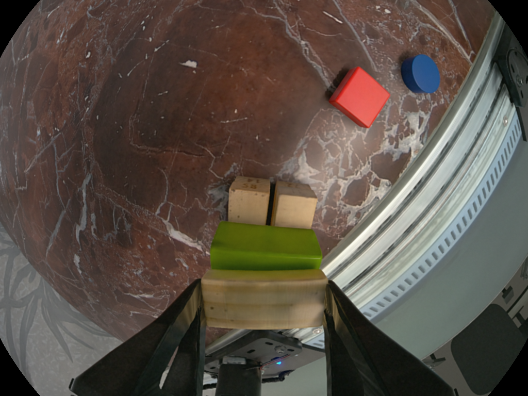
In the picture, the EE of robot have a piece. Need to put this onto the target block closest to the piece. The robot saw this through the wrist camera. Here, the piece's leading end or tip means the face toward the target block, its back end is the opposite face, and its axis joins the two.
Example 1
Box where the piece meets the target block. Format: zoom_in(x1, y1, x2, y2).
zoom_in(170, 196, 370, 396)
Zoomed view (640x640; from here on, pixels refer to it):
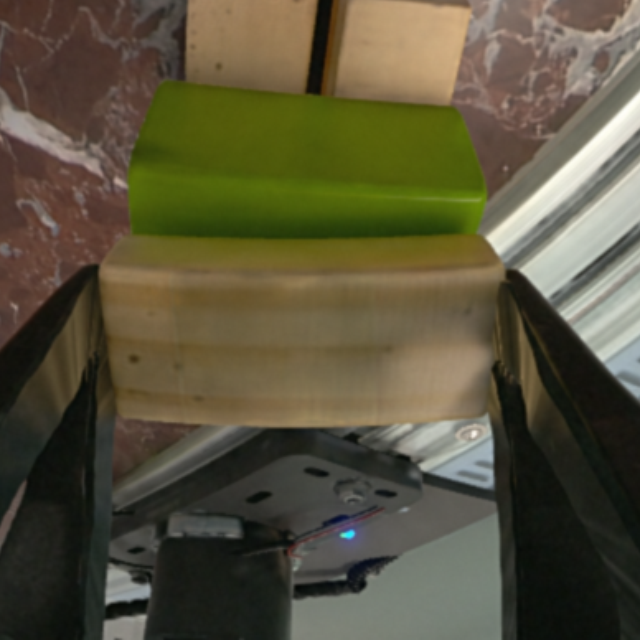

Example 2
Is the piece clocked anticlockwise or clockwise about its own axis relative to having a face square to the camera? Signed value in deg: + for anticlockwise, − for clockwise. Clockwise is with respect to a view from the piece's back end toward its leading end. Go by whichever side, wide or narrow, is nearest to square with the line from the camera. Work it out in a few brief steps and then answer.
Across its leading end, its midline runs from (128, 306) to (479, 307)
Square to the camera, that would run from (128, 301) to (478, 312)
So it's rolled about 2° anticlockwise
Answer: 2

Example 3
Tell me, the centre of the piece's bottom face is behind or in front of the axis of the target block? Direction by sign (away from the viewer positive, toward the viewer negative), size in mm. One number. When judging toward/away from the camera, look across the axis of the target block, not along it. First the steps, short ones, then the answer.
Leading end at (303, 313), target block at (301, 250)
Gap along the axis ≈ 9.0 mm
Pushed straight on, it lands at (304, 276)
Its miss has a component of 25.8 px away from the viewer
Scale that way ≈ 3.92 px/mm
Offset = 25.8 / 3.92 = 6.6 mm
Answer: 6.6

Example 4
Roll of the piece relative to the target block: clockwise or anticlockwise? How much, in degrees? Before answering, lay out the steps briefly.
Across its leading end, its midline runs from (128, 306) to (479, 307)
Matched to the target block, that would run from (128, 289) to (476, 324)
So it's rolled about 7° anticlockwise
Answer: anticlockwise, 7°

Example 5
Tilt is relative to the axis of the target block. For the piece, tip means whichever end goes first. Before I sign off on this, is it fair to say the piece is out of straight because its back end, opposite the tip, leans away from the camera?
No

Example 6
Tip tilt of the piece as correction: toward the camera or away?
As correction, the tip should be tilted 21° toward the camera.

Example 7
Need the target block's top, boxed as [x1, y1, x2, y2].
[123, 163, 492, 313]

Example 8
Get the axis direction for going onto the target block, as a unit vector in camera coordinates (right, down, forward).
[0.03, -0.39, 0.92]

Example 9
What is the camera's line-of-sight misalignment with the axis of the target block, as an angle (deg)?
44°

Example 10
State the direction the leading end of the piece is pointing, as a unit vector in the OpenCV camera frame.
[0.02, -0.03, 1.00]

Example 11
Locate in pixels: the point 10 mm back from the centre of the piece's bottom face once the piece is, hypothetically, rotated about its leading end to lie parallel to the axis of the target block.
(301, 360)

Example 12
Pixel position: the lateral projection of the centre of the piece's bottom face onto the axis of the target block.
(300, 288)
